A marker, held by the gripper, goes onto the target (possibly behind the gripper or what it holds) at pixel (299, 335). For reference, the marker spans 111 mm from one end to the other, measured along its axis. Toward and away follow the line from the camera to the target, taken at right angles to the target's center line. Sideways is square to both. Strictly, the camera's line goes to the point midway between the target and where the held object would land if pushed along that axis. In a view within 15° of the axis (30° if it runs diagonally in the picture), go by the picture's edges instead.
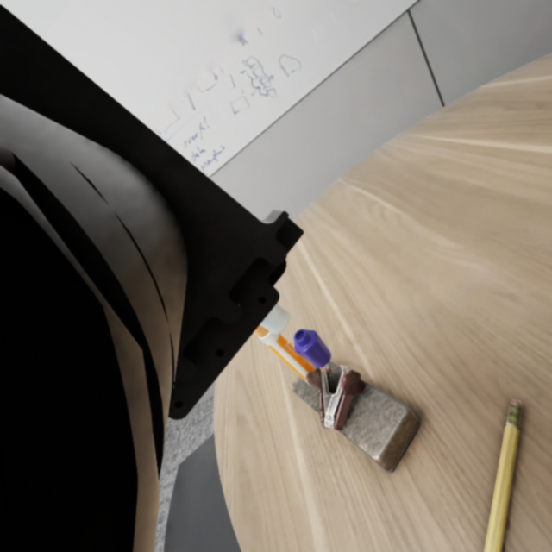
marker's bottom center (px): (281, 322)
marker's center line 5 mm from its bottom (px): (275, 318)
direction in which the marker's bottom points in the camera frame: [0.73, 0.56, 0.40]
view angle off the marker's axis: 60.7°
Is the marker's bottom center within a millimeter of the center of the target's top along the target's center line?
no
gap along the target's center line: 17 mm
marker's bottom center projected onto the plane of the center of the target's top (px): (295, 337)
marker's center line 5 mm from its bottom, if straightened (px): (276, 318)
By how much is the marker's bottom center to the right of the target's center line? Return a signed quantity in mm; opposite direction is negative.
-3
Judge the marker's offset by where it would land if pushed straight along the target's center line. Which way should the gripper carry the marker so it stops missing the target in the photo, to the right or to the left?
It should carry it to the right.
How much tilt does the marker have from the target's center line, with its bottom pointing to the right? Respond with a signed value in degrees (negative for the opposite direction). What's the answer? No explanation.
9.7
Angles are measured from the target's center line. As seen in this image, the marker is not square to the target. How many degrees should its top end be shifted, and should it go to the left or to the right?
9.7 degrees, to the right
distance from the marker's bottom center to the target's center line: 3 mm
